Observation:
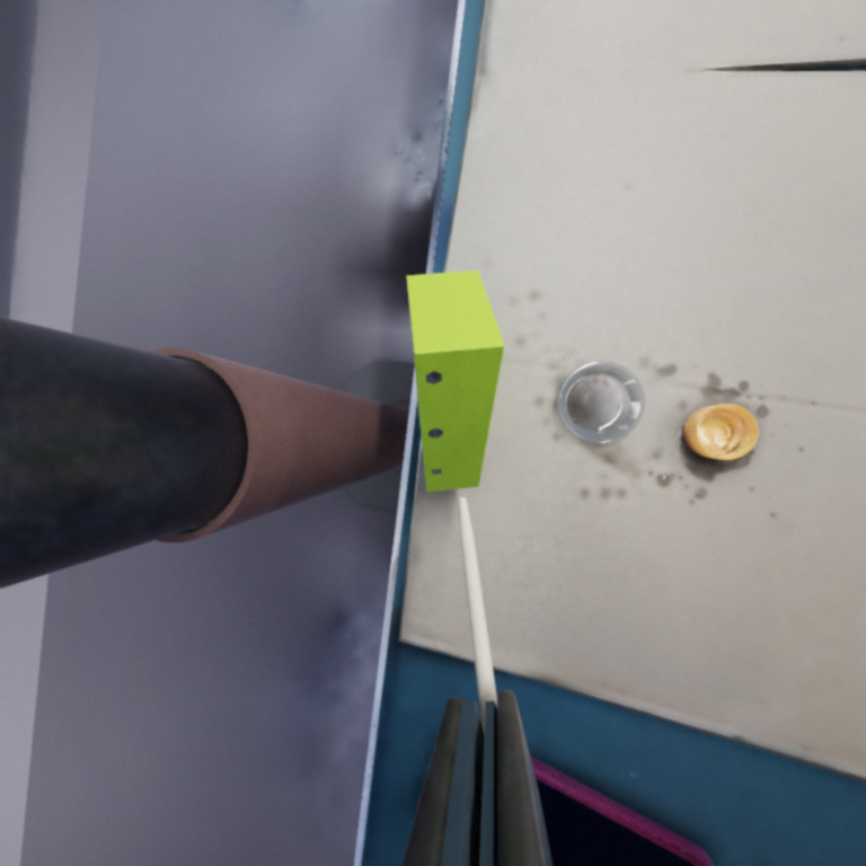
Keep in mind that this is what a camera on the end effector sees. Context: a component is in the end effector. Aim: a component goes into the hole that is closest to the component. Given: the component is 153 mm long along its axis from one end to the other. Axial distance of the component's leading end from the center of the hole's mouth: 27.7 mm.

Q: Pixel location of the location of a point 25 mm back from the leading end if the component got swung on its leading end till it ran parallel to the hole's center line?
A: (472, 562)
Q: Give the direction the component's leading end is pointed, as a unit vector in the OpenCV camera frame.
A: [-0.04, -0.65, 0.76]
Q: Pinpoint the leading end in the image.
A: (462, 498)
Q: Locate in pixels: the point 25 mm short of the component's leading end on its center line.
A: (469, 556)
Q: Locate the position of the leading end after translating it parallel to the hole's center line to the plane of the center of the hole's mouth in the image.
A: (452, 443)
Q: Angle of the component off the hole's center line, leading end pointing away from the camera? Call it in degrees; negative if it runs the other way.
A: 13
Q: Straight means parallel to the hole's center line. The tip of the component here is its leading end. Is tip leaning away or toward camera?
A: away
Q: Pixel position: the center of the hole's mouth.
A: (435, 433)
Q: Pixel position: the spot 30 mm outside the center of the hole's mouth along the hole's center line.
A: (444, 496)
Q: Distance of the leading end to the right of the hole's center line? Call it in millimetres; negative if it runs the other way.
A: 6.8
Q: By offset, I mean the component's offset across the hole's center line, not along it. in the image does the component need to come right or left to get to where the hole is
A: left
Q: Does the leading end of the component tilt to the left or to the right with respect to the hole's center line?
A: Right
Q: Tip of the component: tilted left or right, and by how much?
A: Right by 2°
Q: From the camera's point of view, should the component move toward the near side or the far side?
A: Toward the near side.
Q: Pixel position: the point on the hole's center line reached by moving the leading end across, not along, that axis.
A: (443, 491)
